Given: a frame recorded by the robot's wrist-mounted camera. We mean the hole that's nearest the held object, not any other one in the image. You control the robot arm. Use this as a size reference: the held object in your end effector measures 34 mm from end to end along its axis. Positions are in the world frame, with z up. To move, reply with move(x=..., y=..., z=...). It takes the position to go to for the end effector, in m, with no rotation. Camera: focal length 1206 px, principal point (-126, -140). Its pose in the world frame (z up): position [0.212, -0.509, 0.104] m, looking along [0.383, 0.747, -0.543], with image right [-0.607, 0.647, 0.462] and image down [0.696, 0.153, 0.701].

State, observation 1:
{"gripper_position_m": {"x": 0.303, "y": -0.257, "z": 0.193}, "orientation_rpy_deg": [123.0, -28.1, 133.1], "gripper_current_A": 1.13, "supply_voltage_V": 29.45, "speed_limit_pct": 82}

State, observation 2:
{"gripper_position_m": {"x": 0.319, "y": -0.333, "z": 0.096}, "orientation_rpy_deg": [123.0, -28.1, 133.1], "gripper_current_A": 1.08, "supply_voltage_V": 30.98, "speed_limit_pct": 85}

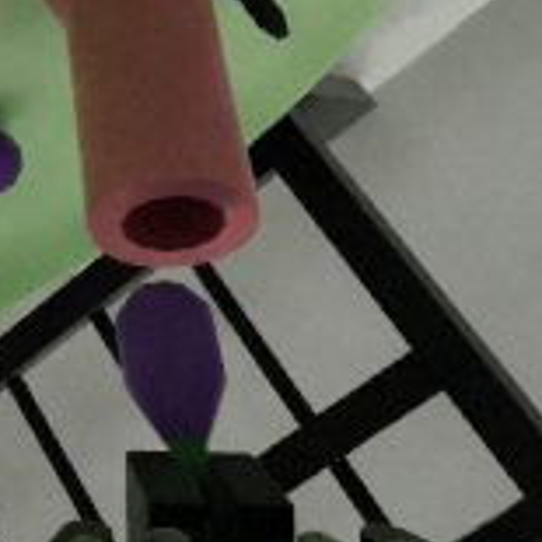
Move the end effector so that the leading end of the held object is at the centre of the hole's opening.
move(x=0.314, y=-0.325, z=0.087)
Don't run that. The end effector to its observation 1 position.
move(x=0.303, y=-0.257, z=0.193)
